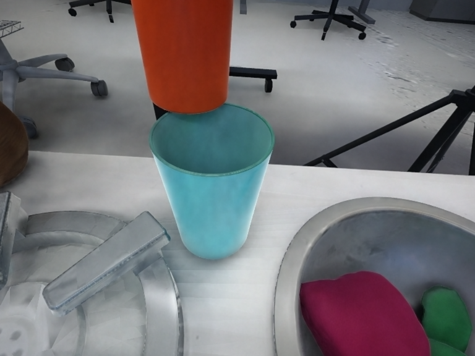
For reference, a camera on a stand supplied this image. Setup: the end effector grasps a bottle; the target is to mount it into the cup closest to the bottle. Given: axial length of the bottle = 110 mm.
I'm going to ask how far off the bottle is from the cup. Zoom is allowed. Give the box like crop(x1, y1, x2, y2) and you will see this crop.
crop(60, 0, 310, 250)
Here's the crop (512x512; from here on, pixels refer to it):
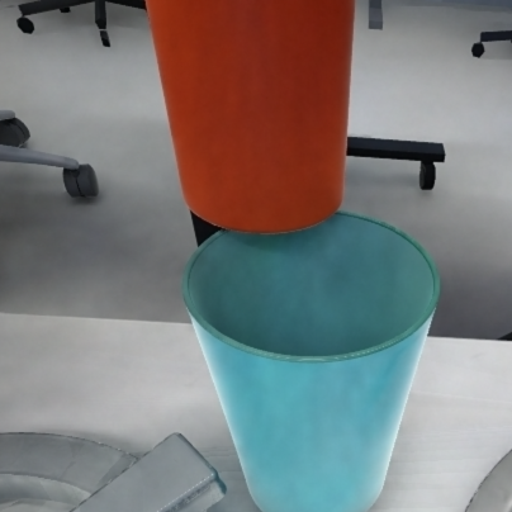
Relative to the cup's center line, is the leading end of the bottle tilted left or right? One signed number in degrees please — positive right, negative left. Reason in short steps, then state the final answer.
Leading end at (265, 196)
30 mm back along its center line: (255, 32)
If it were straight, that would be at (251, 32)
The difference has a component of 4.1 px right
At about 5.89 px/mm, that's 4.1 / 5.89 = 0.7 mm
Its top leans asin(0.7 / 30) = 1° that way, so its leading end points left
Answer: -1
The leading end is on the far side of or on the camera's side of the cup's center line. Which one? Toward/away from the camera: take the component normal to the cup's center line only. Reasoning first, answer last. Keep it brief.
Leading end at (265, 196), cup at (314, 270)
Gap along the axis ≈ 1.9 mm
Pushed straight in, it lands at (266, 204)
Its miss has a component of 67.2 px away from the camera
Scale that way ≈ 2.64 px/mm
Offset = 67.2 / 2.64 = 25.5 mm
Answer: Far side
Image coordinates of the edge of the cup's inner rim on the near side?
(323, 355)
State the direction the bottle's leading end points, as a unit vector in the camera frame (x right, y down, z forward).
[-0.08, 0.70, 0.70]
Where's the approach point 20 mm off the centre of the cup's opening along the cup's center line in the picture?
(312, 164)
